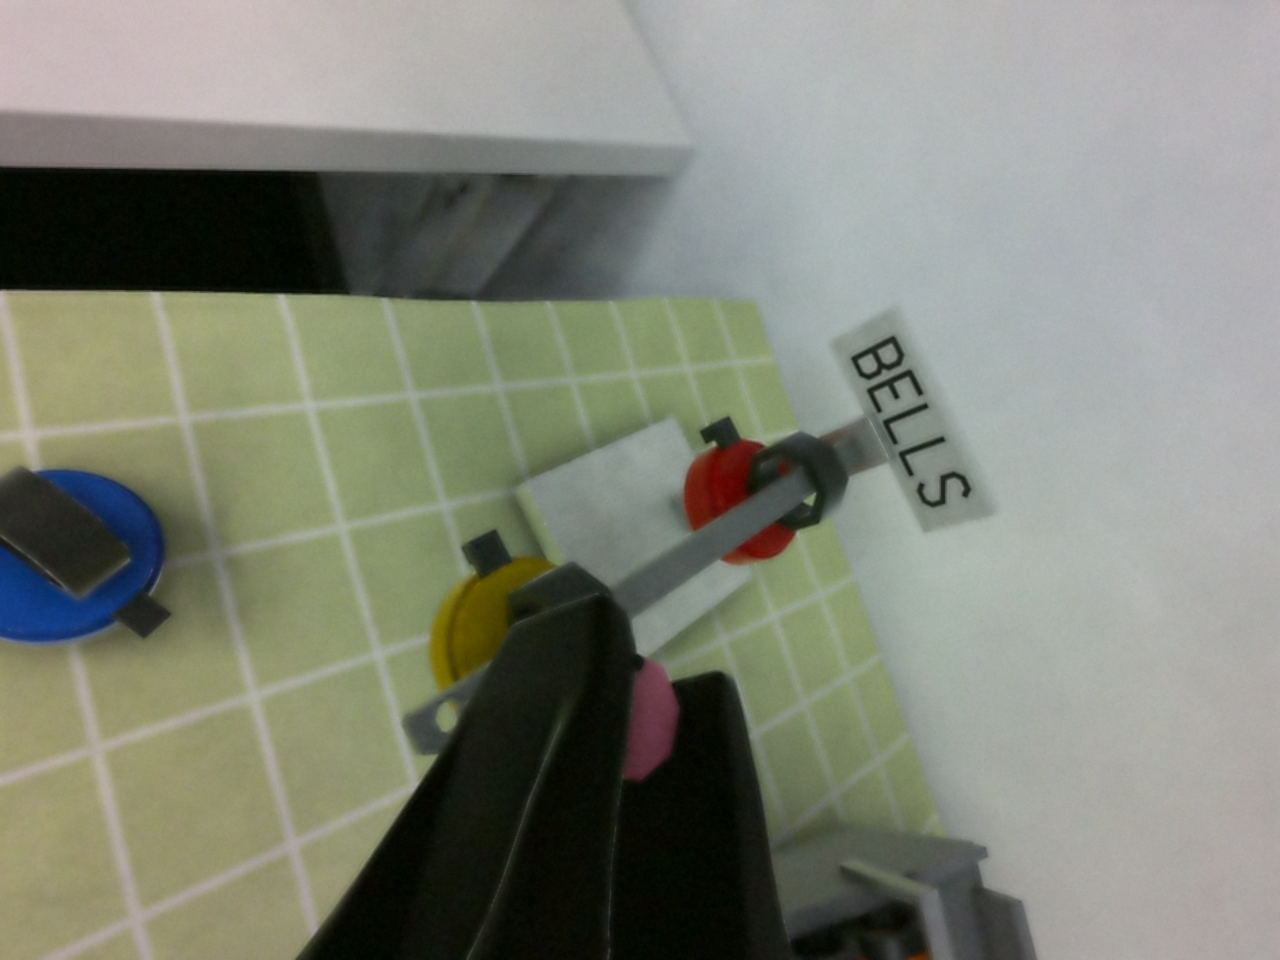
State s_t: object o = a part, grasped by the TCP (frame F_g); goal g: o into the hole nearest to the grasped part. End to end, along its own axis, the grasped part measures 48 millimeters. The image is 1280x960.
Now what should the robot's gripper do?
Tilt the part's tail end 7° towards the camera, pivoting on its leading end. Move the part 1 mm down in the image and 4 mm away from the camera. Then push it straight in.

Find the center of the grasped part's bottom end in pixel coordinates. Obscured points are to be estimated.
[460, 712]

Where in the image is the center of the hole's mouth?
[453, 715]

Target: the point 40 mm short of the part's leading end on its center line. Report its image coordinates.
[599, 713]

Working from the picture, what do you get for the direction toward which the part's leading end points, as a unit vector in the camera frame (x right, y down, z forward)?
[-0.67, 0.24, 0.70]

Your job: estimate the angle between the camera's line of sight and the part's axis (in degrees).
28°

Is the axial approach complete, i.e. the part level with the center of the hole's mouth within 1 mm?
No

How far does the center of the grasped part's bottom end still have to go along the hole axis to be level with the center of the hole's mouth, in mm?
13 mm

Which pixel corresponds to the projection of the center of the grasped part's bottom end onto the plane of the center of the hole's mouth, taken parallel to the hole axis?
[436, 713]

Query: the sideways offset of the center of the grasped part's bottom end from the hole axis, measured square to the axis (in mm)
4 mm

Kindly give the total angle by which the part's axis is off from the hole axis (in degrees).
7°
